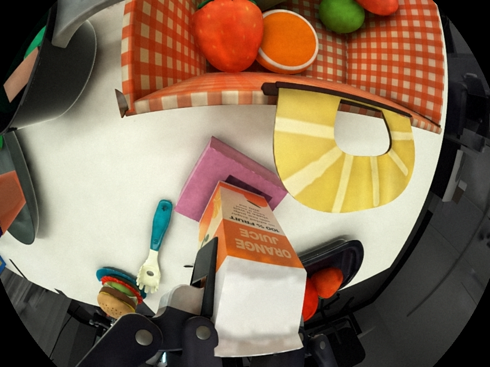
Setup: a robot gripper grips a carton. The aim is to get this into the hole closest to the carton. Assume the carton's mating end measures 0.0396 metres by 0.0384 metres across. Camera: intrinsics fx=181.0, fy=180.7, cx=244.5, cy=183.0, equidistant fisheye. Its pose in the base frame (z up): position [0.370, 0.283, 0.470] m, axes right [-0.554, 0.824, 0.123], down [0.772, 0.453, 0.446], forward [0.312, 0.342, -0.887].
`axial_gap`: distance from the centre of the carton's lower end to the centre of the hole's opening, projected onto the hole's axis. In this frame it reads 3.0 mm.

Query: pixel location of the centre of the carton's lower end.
(231, 209)

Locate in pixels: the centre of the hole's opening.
(237, 206)

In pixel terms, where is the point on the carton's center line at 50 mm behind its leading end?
(241, 255)

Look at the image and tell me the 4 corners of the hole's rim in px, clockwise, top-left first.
(229, 173), (272, 197), (243, 232), (202, 214)

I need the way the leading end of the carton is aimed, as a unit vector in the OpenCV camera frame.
[-0.17, -0.38, 0.91]

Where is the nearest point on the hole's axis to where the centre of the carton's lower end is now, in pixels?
(237, 208)

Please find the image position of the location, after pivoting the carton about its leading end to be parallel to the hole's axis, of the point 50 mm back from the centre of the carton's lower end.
(236, 259)

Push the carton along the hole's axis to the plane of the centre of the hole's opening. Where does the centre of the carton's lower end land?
(231, 207)

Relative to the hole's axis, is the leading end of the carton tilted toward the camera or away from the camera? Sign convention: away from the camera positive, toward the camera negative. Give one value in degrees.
4

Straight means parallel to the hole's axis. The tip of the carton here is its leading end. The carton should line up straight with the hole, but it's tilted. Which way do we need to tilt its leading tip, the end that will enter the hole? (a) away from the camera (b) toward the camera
b

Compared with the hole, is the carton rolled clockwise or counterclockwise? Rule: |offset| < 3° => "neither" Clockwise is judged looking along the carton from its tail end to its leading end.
counterclockwise

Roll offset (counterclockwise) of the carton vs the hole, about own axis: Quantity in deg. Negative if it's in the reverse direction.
7

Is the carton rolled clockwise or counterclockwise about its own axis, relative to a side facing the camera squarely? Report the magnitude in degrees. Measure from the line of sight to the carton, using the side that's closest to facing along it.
clockwise, 35°

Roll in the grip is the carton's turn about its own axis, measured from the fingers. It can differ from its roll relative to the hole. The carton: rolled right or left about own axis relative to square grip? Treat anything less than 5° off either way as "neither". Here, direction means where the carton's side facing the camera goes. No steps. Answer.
left

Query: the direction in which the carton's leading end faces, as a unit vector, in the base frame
[0.08, -0.01, -1.00]

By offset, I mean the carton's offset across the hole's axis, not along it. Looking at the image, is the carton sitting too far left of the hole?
Yes

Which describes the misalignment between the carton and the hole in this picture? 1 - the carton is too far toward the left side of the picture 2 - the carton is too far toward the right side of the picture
1

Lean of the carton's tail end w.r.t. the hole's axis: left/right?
right

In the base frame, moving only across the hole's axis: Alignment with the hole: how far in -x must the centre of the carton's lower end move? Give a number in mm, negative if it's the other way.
3

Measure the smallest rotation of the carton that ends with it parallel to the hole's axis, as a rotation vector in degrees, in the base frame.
[0, 5, 0]
